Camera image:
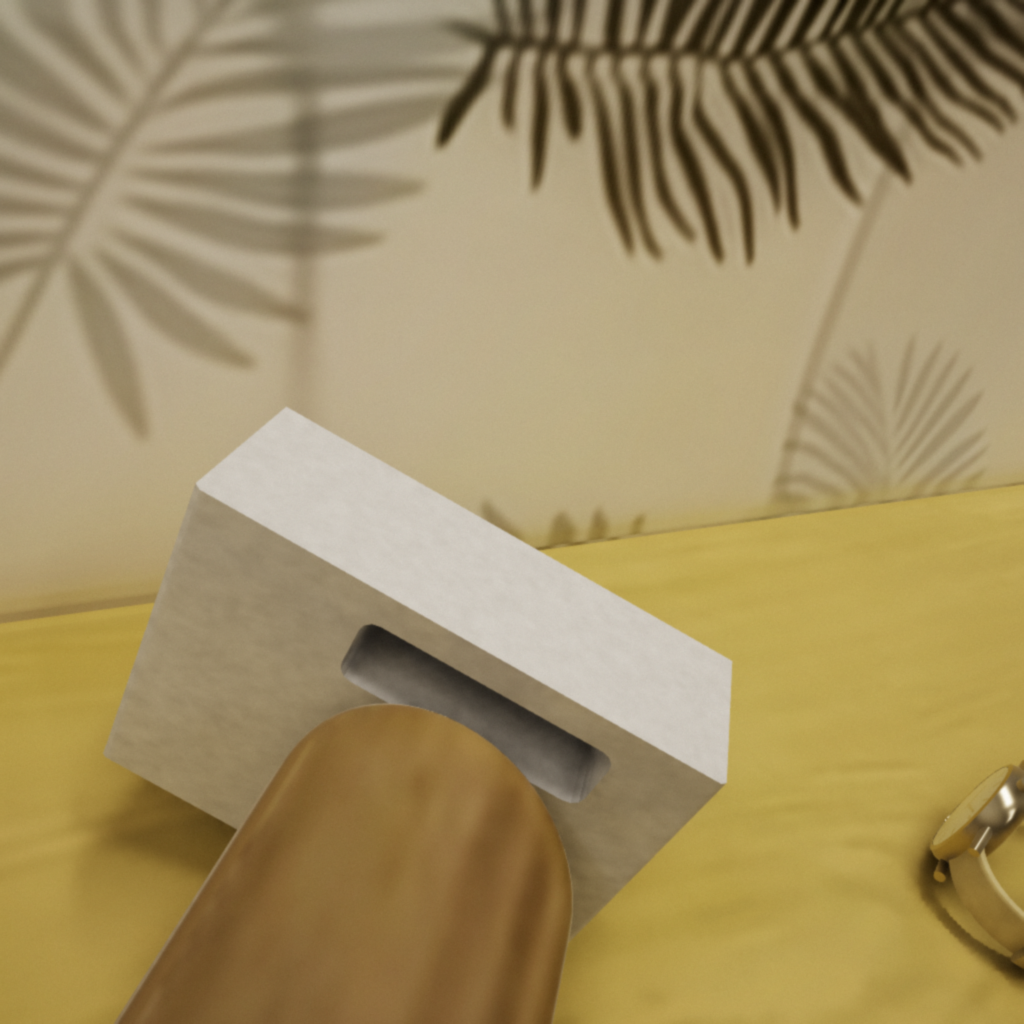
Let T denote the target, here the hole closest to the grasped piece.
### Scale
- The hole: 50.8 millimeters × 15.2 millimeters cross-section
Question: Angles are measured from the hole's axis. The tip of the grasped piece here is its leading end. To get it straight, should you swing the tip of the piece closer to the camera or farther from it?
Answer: closer
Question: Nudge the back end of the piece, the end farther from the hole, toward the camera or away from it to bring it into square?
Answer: Away from it
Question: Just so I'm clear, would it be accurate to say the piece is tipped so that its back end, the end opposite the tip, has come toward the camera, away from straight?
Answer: Yes
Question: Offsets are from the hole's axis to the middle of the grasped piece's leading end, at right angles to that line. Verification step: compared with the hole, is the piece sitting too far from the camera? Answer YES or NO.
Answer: YES
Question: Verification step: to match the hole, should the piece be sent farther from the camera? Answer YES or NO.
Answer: NO
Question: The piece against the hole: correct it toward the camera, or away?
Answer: toward the camera
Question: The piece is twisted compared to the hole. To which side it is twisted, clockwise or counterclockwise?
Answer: Clockwise
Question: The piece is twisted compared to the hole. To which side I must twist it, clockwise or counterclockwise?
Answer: Counterclockwise
